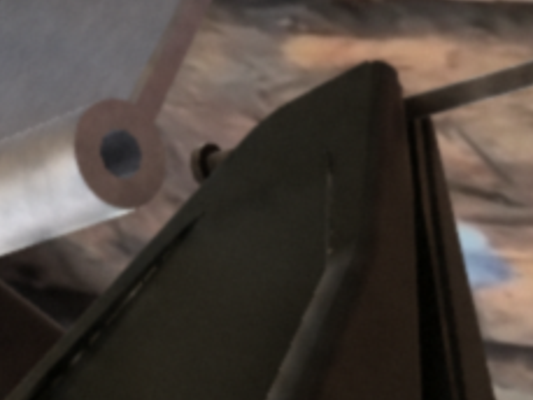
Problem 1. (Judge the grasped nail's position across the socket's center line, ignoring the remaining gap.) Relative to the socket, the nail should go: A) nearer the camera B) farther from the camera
B

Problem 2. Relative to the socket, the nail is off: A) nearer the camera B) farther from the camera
A

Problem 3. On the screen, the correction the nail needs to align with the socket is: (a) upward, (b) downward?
(a) upward

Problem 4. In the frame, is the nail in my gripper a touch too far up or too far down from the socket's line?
down

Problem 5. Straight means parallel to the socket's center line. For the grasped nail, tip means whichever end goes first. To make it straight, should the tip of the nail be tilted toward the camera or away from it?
The tip should be tilted 10° away from the camera.
